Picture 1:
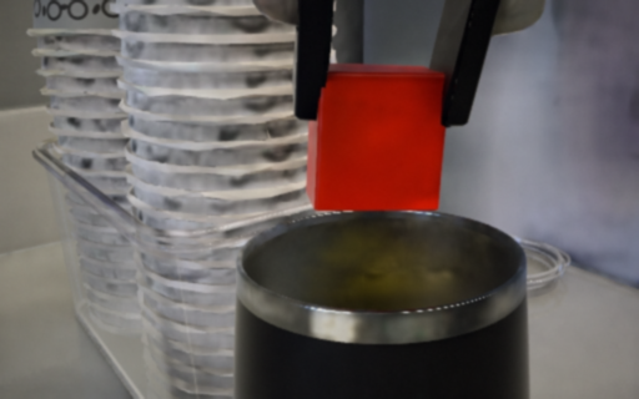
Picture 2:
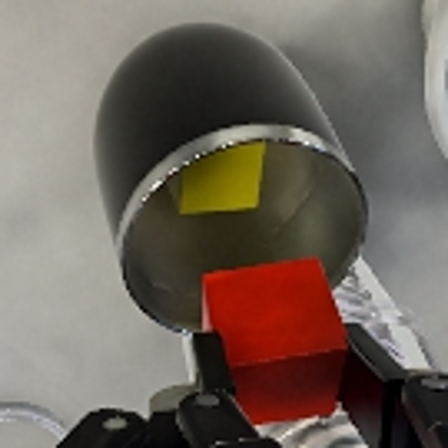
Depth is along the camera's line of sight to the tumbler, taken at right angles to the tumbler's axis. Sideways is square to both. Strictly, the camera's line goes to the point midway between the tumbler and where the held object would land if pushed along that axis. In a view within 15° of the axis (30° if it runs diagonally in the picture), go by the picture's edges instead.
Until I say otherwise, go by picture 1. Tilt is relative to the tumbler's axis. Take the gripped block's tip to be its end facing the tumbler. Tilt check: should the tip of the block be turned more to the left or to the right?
right
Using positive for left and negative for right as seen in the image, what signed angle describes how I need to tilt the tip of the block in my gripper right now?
-3°
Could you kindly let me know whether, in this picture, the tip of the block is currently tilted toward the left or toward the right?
The tip is tilted toward the left.
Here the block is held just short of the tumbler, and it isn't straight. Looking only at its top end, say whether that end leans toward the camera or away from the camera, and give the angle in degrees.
Away from the camera, 8°
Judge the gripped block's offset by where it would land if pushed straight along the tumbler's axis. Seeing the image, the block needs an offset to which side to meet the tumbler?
The right
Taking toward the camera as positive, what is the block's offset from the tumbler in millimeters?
-8.6 mm
